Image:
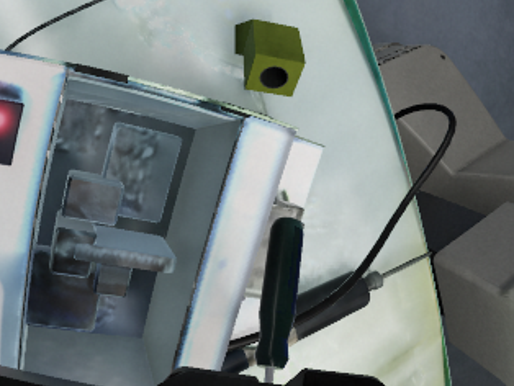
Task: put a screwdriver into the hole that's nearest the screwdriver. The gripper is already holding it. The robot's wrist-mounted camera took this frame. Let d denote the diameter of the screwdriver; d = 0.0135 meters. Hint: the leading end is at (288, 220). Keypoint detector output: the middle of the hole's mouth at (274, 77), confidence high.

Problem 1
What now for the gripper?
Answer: Tilt the screwdriver's back end 11° right and 8° closer to the camera, pivoting on its leading end. Shift the screwdriver 3.2 mm farther from the camera. Then guide it straight in.
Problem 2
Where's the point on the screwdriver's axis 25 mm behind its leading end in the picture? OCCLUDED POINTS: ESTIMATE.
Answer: (281, 278)
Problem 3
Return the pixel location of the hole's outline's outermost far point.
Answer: (275, 87)
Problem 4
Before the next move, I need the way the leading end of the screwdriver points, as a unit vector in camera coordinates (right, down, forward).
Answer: [0.13, -0.95, 0.29]
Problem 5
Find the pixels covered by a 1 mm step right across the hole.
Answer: 1.8
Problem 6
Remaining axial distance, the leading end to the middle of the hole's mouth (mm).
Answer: 98.5 mm
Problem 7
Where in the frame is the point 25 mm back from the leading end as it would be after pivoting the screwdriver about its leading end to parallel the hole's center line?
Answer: (293, 274)
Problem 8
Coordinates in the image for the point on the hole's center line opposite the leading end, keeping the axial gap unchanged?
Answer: (289, 224)
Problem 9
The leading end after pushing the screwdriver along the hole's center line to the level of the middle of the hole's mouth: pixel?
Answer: (272, 73)
